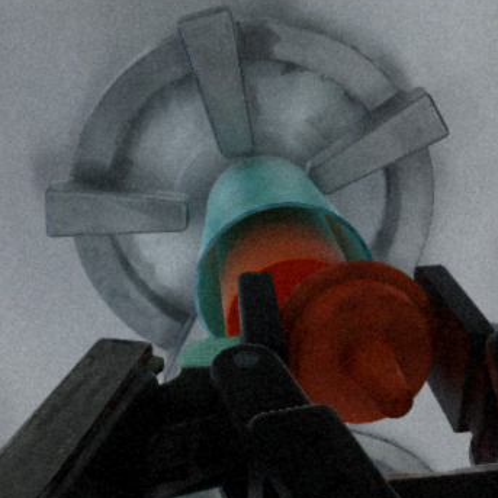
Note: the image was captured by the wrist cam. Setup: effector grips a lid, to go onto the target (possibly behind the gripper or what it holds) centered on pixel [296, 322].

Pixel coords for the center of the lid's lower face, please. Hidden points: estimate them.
(353, 341)
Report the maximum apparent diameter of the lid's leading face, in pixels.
170 px
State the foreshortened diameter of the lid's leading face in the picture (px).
151 px
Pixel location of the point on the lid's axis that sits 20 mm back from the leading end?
(381, 380)
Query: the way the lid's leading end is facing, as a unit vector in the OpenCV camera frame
[-0.11, -0.26, 0.96]
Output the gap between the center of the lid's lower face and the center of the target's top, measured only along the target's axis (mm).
27 mm
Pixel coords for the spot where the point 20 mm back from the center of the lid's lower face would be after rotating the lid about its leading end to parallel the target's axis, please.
(373, 392)
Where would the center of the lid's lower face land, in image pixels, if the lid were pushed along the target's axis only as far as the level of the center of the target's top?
(332, 287)
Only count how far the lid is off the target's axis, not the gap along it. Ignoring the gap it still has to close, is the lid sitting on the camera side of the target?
Yes
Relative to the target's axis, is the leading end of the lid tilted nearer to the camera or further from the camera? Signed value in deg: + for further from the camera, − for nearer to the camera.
6
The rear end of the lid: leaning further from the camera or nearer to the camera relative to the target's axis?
nearer
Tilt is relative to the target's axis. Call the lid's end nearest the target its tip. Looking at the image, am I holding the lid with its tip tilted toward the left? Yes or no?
Yes
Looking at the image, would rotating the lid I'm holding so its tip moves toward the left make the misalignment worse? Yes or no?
Yes
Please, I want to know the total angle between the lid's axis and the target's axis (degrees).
8°
